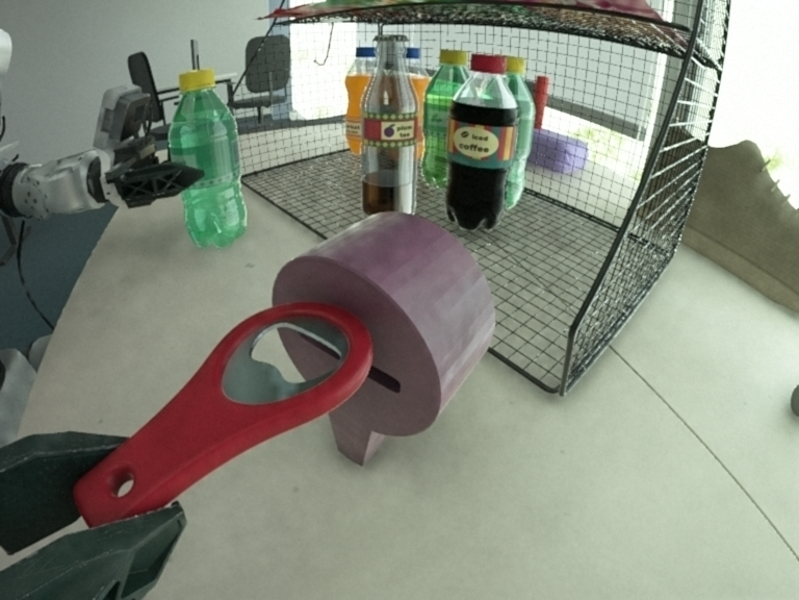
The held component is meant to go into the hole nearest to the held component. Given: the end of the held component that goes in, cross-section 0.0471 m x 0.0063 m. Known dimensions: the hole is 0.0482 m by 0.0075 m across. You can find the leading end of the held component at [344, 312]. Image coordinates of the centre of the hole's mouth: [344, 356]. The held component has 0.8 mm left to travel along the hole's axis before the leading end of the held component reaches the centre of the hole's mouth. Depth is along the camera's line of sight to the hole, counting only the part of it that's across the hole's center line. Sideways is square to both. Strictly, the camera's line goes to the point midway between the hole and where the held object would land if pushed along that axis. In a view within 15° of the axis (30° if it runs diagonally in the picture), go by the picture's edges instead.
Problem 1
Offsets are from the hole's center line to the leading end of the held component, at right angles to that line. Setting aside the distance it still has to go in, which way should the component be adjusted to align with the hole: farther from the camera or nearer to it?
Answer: Farther
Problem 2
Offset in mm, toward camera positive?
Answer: 18.2 mm
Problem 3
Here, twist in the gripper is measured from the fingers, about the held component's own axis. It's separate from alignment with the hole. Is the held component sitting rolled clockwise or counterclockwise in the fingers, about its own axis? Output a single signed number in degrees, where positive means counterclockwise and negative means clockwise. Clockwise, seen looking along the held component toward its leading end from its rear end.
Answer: 6
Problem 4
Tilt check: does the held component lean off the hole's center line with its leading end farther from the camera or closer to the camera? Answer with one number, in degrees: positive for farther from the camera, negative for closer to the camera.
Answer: -2
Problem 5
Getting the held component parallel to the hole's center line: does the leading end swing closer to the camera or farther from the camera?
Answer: Farther
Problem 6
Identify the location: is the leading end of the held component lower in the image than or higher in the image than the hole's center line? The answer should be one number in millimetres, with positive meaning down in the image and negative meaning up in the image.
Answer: -11.6
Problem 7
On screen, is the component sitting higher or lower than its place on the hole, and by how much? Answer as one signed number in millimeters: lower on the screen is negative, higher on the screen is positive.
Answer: +11.6 mm
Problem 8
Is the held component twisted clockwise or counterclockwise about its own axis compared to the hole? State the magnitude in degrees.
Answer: Counterclockwise, 6°
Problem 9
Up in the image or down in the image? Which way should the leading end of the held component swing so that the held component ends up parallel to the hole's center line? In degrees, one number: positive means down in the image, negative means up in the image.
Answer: 0
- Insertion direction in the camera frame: [0.55, -0.48, 0.68]
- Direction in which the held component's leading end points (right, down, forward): [0.57, -0.49, 0.66]
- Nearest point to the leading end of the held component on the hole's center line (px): [343, 358]
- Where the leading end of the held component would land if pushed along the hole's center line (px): [345, 311]
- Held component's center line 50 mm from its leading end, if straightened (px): [222, 408]
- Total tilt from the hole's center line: 2°
